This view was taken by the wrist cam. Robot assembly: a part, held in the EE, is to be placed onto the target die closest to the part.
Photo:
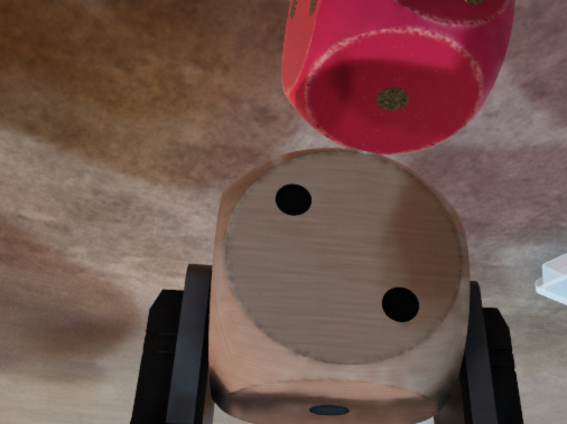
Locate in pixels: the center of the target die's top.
(391, 100)
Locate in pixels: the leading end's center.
(333, 206)
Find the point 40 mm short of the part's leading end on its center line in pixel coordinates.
(330, 365)
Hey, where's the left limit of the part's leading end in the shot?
(232, 206)
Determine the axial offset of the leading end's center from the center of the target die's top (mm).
33.1 mm
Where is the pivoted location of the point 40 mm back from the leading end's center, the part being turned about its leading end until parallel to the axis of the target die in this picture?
(331, 364)
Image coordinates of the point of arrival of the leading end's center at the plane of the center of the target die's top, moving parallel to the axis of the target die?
(335, 97)
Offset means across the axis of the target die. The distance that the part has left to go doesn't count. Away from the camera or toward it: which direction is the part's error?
Toward the camera.
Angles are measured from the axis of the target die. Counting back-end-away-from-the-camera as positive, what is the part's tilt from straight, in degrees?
2 degrees
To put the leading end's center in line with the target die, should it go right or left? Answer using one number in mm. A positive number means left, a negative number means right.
-14.6
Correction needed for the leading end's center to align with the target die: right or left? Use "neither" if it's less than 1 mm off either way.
right
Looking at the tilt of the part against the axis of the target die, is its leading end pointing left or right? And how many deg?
0 deg
